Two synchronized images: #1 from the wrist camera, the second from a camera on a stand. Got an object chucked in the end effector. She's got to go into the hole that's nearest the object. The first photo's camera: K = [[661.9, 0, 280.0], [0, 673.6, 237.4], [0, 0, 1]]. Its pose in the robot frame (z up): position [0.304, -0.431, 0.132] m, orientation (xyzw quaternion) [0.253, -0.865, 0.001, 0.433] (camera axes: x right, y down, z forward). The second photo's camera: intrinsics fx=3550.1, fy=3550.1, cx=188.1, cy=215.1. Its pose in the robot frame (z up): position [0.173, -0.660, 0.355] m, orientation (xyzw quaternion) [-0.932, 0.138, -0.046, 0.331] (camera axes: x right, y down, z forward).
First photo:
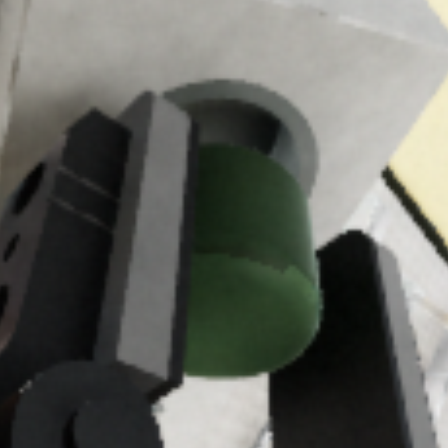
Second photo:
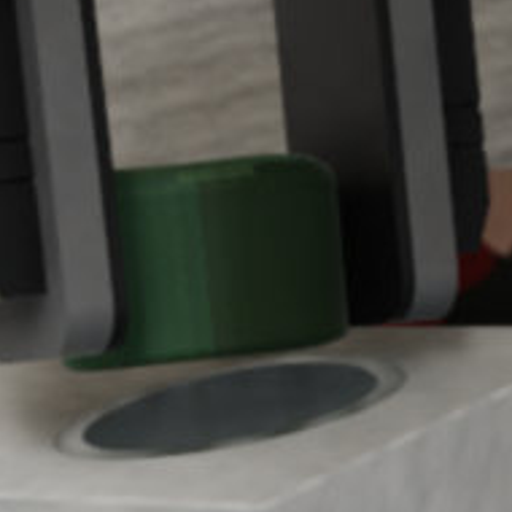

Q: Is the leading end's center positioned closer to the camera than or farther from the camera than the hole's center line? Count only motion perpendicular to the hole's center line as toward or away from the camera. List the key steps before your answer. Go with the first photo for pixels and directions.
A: The first photo: leading end at (210, 216), hole at (205, 184)
The second photo: leading end at (208, 358), hole at (231, 405)
Let g be the gap along the axis, d the offset away from the first photo's camera, and s the offset to the right in the first photo
s ≈ -0.5 mm
In the first photo it looks 4.7 mm out along the axis: 0.72 g + 0.69 d = 4.7
In the second photo it looks -1.3 mm across the axis (right is positive): -0.97 d - 0.26 s = -1.3
Solving: g = 5.1 mm, d = 1.5 mm
So: farther
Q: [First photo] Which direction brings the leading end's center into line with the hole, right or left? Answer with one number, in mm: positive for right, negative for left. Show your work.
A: Leading end at (210, 216), hole at (205, 184)
Gap along the axis ≈ 5.1 mm
Pushed straight in, it lands at (203, 192)
Its miss has a component of 3.6 px left
Scale that way ≈ 6.59 px/mm
Offset = 3.6 / 6.59 = 0.5 mm
So: +0.5
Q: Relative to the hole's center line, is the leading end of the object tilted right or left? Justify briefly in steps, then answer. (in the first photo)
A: Leading end at (210, 216)
20 mm back along its center line: (208, 332)
If it were straight, that would be at (240, 330)
The difference has a component of 32.3 px left
At about 7.77 px/mm, that's 32.3 / 7.77 = 4.2 mm
Its back end leans asin(4.2 / 20) = 12° that way, so its leading end points right
So: right
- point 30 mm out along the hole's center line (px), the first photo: (252, 356)
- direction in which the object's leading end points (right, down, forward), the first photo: [-0.05, -0.76, 0.65]
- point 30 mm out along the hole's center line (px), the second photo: (173, 122)
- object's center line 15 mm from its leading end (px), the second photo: (193, 213)
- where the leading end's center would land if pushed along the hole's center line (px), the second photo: (218, 405)
